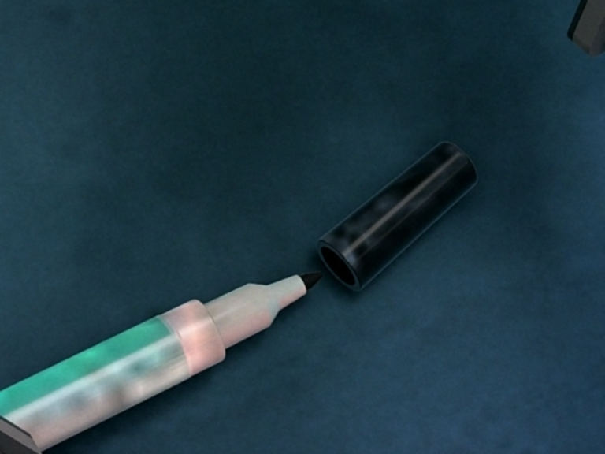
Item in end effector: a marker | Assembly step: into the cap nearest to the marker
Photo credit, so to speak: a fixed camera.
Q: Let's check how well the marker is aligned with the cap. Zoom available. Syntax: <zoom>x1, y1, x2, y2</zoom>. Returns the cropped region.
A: <zoom>200, 220, 380, 400</zoom>
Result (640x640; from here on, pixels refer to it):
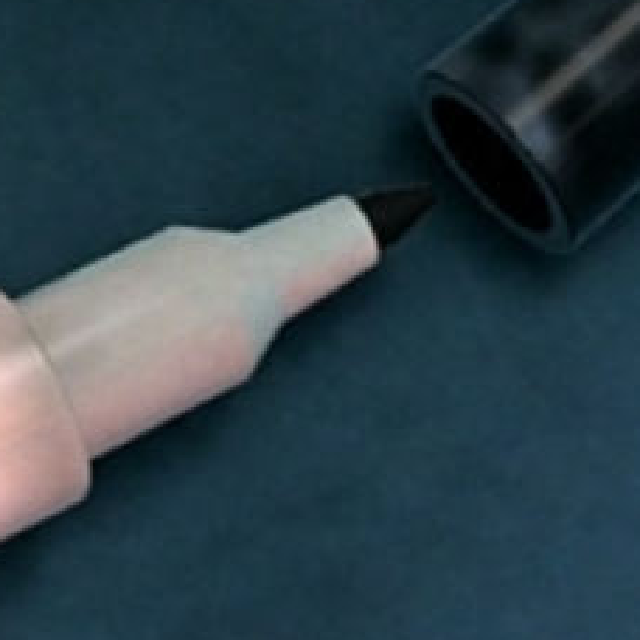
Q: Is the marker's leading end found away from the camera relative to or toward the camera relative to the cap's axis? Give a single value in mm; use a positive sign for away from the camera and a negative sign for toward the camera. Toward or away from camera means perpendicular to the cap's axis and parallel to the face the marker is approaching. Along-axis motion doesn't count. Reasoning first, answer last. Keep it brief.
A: Leading end at (431, 194), cap at (491, 164)
Gap along the axis ≈ 5.3 mm
Pushed straight in, it lands at (487, 146)
Its miss has a component of 8.4 px toward the camera
Scale that way ≈ 4.28 px/mm
Offset = 8.4 / 4.28 = 2.0 mm
Answer: -2.0
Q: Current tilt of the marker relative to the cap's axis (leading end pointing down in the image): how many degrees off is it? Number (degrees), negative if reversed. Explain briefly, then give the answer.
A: Leading end at (431, 194)
30 mm back along its center line: (56, 377)
If it were straight, that would be at (110, 468)
The difference has a component of 104.2 px up in the image
At about 14.74 px/mm, that's 104.2 / 14.74 = 7.1 mm
Its back end leans asin(7.1 / 30) = 14° that way, so its leading end points down in the image
Answer: 14
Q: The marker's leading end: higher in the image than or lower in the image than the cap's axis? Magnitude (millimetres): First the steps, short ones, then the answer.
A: Leading end at (431, 194), cap at (491, 164)
Gap along the axis ≈ 5.3 mm
Pushed straight in, it lands at (487, 146)
Its miss has a component of 16.4 px up in the image
Scale that way ≈ 14.37 px/mm
Offset = 16.4 / 14.37 = 1.1 mm
Answer: Higher, 1.1 mm
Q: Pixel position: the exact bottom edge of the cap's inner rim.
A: (549, 232)
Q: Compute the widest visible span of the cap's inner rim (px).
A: 178 px
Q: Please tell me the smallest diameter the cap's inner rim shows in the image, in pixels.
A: 53 px
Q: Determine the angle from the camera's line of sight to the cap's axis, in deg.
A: 73°
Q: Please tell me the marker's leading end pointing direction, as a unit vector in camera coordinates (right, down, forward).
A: [0.85, -0.41, 0.33]
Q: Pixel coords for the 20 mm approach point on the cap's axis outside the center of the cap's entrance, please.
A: (281, 344)
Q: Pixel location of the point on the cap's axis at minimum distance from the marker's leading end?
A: (436, 211)
